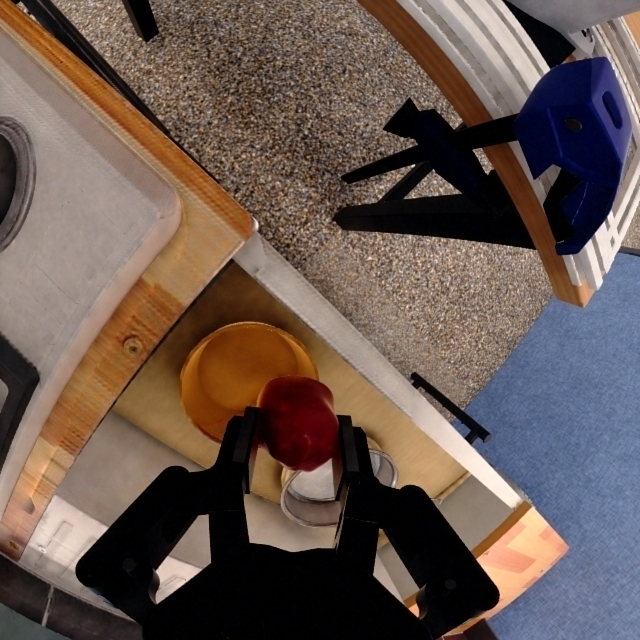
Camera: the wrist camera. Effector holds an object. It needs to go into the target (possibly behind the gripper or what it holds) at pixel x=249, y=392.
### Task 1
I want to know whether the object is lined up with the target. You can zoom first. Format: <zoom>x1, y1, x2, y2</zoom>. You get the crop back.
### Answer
<zoom>90, 180, 440, 530</zoom>
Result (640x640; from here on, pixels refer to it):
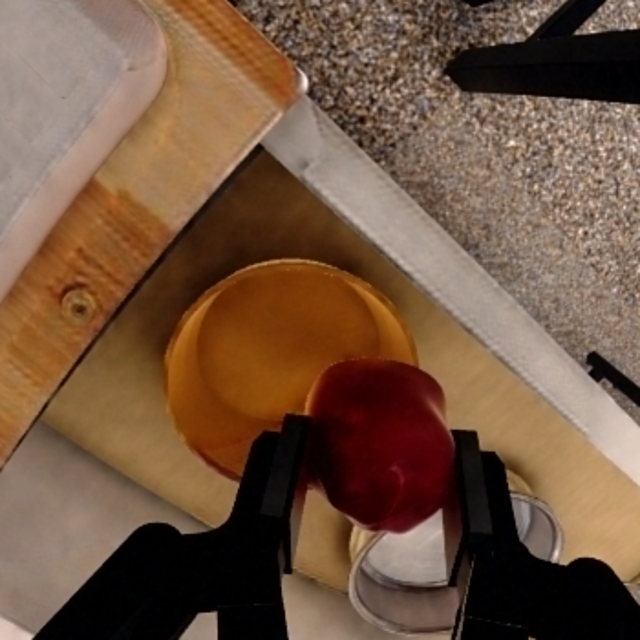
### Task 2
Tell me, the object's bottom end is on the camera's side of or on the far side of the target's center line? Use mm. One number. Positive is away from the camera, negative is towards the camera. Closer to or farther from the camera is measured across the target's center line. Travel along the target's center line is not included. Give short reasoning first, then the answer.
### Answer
Leading end at (374, 414), target at (292, 389)
Gap along the axis ≈ 18.2 mm
Pushed straight in, it lands at (363, 386)
Its miss has a component of 13.5 px away from the camera
Scale that way ≈ 2.75 px/mm
Offset = 13.5 / 2.75 = 4.9 mm
Final answer: 4.9
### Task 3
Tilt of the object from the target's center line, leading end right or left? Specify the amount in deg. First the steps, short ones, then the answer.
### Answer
Leading end at (374, 414)
30 mm back along its center line: (387, 481)
If it were straight, that would be at (397, 474)
The difference has a component of 11.2 px left
At about 3.98 px/mm, that's 11.2 / 3.98 = 2.8 mm
Its back end leans asin(2.8 / 30) = 5° that way, so its leading end points right
Final answer: 5° right
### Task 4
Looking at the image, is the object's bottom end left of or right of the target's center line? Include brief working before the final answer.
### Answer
Leading end at (374, 414), target at (292, 389)
Gap along the axis ≈ 18.2 mm
Pushed straight in, it lands at (363, 386)
Its miss has a component of 69.6 px right
Scale that way ≈ 3.15 px/mm
Offset = 69.6 / 3.15 = 22.1 mm
Final answer: right
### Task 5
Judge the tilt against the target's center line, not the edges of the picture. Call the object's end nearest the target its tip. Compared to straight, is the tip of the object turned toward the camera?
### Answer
Yes
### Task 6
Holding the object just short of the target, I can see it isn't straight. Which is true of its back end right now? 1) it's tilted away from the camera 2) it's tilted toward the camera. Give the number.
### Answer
1
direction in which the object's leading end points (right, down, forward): [-0.17, -0.33, 0.93]
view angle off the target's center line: 29°
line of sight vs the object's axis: 35°
